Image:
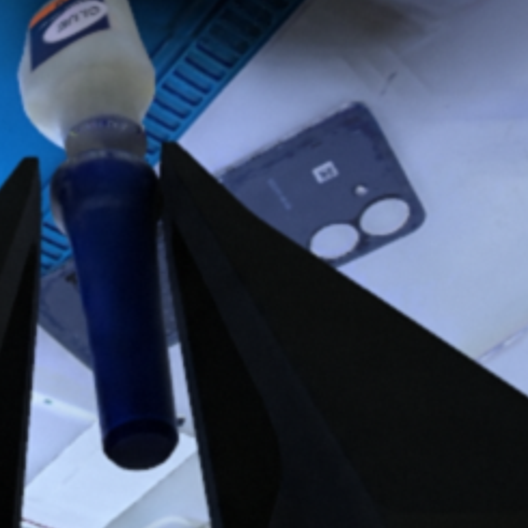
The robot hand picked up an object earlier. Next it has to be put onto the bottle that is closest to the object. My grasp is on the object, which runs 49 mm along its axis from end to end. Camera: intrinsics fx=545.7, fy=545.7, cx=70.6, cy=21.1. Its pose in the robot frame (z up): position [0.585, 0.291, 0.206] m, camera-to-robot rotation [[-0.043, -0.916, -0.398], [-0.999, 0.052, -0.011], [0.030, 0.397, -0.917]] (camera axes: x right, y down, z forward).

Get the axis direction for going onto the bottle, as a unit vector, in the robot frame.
[0.00, 0.00, -1.00]
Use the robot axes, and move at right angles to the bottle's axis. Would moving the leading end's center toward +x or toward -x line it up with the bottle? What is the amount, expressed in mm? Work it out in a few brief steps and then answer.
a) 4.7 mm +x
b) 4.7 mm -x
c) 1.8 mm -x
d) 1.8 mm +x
Move to the right ≈ 1.5 mm, along [0.09, -1.00, 0.00]
Move away from the viewer ≈ -4.6 mm, along [-1.00, -0.09, 0.00]
x: 1.5 × 0.09 + -4.6 × -1.0 = 4.7 mm
Final answer: a
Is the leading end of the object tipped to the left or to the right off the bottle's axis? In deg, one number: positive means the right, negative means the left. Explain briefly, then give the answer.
Leading end at [104, 188]
30 mm back along its center line: [124, 319]
If it were straight, that would be at [120, 319]
The difference has a component of 3.6 px to the right
At about 6.45 px/mm, that's 3.6 / 6.45 = 0.6 mm
Its back end leans asin(0.6 / 30) = 1° that way, so its leading end points to the left
Final answer: -1
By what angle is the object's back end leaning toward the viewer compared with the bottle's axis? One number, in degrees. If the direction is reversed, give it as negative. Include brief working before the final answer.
If it were straight, the object would be seen about 41° from end-on
It's seen about 41° from end-on
Its back end leans 41 - 41 = 0°
Final answer: 0
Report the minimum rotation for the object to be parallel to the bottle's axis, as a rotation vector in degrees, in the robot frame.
[-1, 0, 0]
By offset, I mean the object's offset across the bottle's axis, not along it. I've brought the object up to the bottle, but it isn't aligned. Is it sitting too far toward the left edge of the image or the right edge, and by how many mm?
The left edge, 1.5 mm
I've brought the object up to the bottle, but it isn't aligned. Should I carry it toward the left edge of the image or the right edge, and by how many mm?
The right edge, 1.5 mm
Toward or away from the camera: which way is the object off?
Away from the camera
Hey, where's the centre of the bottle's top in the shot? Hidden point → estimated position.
[105, 147]
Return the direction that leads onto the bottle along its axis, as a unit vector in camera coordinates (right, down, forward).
[-0.03, -0.40, 0.92]
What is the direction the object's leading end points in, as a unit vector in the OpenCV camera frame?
[-0.05, -0.40, 0.91]
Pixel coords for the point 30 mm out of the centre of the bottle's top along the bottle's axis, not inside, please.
[122, 259]
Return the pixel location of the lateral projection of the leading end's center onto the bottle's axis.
[109, 169]
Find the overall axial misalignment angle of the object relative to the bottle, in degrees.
1°
